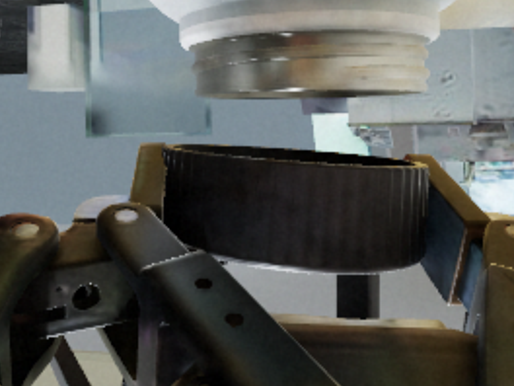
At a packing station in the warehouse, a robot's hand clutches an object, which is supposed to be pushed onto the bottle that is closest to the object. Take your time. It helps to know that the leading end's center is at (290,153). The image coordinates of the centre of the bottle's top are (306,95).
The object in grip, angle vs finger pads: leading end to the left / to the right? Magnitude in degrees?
right, 1°

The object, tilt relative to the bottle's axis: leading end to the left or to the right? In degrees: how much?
right, 4°

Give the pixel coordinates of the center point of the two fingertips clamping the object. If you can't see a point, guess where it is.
(277,169)

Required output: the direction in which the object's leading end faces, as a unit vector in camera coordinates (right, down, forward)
[0.07, -1.00, 0.05]

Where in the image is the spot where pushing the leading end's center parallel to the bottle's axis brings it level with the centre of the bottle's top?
(289,96)
